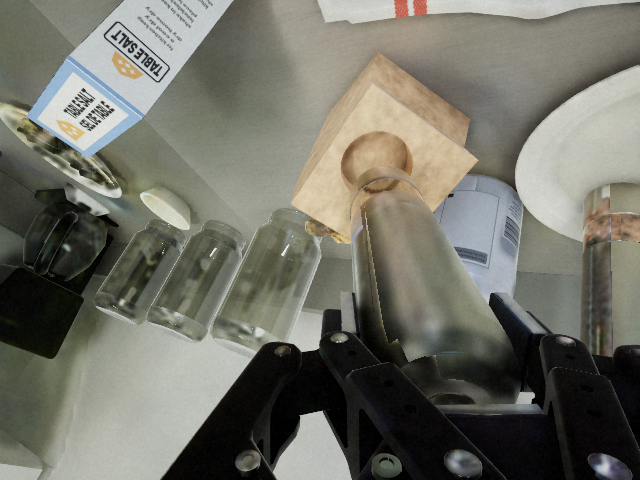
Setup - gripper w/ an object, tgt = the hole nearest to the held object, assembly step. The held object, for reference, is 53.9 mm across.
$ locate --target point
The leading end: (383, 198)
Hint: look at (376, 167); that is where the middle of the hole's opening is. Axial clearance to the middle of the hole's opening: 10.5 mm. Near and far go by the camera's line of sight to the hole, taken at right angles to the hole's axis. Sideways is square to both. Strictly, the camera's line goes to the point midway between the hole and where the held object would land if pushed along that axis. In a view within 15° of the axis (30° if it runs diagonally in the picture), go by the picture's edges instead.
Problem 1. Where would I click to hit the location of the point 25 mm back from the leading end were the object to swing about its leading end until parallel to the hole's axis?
(387, 211)

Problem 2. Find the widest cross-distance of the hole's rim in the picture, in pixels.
73

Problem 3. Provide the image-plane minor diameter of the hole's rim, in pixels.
68

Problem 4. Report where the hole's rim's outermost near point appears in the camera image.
(365, 133)

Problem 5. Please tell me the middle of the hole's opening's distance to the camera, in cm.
31.8 cm

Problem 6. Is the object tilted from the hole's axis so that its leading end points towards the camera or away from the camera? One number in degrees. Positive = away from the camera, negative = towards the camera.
4.6

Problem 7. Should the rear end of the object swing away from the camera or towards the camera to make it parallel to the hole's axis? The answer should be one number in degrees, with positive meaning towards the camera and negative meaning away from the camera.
-4.6

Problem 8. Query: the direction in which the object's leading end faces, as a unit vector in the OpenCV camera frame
[0.05, -0.41, 0.91]

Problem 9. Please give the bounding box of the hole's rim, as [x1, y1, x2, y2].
[340, 131, 412, 200]

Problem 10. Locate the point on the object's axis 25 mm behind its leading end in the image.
(386, 209)

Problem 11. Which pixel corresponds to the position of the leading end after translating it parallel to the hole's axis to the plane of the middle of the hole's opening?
(381, 193)

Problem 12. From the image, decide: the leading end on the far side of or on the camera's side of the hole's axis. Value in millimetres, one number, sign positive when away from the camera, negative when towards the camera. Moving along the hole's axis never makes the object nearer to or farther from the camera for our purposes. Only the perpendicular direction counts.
23

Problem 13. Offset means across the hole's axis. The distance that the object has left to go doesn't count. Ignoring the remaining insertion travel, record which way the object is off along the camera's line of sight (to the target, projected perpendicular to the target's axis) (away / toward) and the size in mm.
Away, 23 mm
